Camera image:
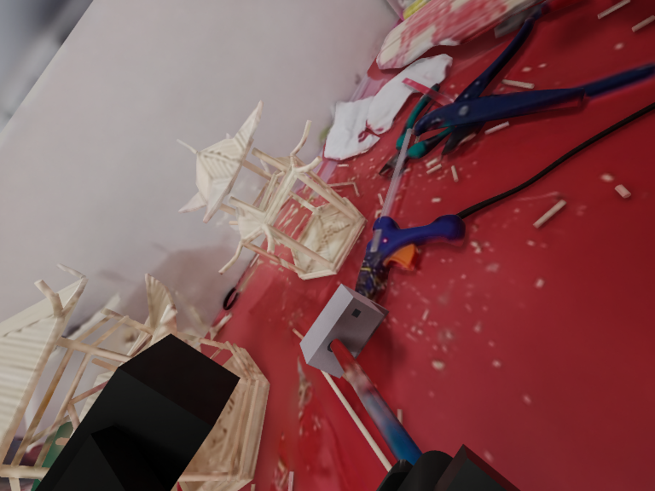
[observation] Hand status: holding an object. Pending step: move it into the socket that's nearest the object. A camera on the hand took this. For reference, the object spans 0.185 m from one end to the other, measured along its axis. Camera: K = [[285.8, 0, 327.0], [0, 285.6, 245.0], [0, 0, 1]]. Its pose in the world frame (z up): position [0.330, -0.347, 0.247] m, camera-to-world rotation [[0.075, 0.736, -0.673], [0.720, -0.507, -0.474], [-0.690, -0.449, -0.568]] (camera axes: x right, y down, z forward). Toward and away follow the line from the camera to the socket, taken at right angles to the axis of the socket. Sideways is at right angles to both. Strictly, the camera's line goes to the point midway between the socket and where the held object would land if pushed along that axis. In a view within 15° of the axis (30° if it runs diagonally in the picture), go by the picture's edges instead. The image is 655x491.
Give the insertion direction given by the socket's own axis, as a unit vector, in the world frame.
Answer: [-0.82, -0.52, -0.22]
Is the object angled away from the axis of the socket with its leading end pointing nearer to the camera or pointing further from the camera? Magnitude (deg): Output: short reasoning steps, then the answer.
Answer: Leading end at (335, 343)
50 mm back along its center line: (364, 386)
If it were straight, that would be at (357, 385)
The difference has a component of 4.5 px further from the camera
At about 1.13 px/mm, that's 4.5 / 1.13 = 4.0 mm
Its tail end leans asin(4.0 / 50) = 5° that way, so its leading end points nearer to the camera
Answer: nearer, 5 deg
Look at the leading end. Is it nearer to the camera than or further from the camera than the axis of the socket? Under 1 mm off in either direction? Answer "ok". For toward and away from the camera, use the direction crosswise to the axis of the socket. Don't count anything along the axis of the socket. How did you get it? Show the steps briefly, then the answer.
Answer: Leading end at (335, 343), socket at (333, 346)
Gap along the axis ≈ 4.2 mm
Pushed straight in, it lands at (333, 341)
Its miss has a component of 4.2 px nearer to the camera
Scale that way ≈ 0.97 px/mm
Offset = 4.2 / 0.97 = 4.3 mm
Answer: nearer
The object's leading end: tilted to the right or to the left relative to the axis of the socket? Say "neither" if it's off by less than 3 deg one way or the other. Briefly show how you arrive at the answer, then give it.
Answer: Leading end at (335, 343)
50 mm back along its center line: (364, 386)
If it were straight, that would be at (357, 385)
The difference has a component of 5.3 px to the right
At about 1.49 px/mm, that's 5.3 / 1.49 = 3.6 mm
Its tail end leans asin(3.6 / 50) = 4° that way, so its leading end points to the left
Answer: left
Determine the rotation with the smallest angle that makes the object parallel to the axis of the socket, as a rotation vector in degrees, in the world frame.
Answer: [3, -5, -1]
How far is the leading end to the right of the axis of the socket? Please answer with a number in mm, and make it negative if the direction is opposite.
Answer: 2.1
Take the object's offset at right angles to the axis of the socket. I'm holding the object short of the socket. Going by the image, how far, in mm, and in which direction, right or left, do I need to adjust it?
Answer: 2.1 mm, left
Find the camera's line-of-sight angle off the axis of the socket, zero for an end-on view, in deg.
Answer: 38 deg
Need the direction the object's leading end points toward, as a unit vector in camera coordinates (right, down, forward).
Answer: [-0.37, -0.27, 0.89]
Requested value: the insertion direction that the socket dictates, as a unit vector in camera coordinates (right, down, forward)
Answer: [-0.28, -0.24, 0.93]
